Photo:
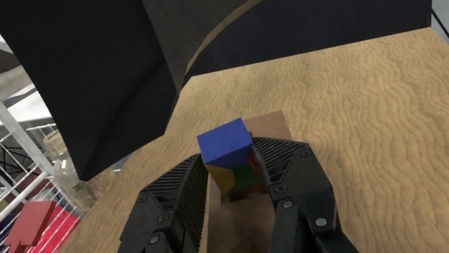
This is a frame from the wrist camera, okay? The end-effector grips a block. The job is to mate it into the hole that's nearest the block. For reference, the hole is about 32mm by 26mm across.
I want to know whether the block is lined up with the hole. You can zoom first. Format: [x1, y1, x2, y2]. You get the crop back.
[170, 100, 300, 230]
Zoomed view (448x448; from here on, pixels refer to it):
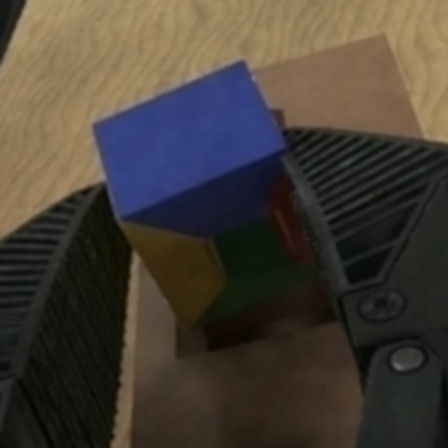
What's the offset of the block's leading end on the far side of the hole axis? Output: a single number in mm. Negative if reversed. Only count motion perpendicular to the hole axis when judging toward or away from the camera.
4.6
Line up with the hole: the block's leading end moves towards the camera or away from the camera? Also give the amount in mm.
4.6 mm towards
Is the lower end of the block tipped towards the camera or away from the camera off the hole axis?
away
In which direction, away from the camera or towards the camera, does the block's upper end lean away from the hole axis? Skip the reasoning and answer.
towards
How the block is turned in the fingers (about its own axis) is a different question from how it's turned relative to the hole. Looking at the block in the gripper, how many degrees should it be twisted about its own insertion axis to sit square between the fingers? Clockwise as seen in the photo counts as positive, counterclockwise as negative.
8.8°
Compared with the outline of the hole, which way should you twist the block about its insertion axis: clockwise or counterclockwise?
Twist it clockwise.
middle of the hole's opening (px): (254, 291)
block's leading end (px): (240, 254)
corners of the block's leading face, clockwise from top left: (155, 239), (291, 181), (333, 270), (185, 334)
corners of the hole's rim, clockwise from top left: (175, 265), (326, 227), (344, 320), (175, 360)
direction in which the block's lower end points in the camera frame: [0.31, 0.68, 0.67]
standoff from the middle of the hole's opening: 5.8 mm
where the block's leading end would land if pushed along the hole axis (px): (248, 276)
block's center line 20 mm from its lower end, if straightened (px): (210, 175)
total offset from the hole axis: 4.6 mm
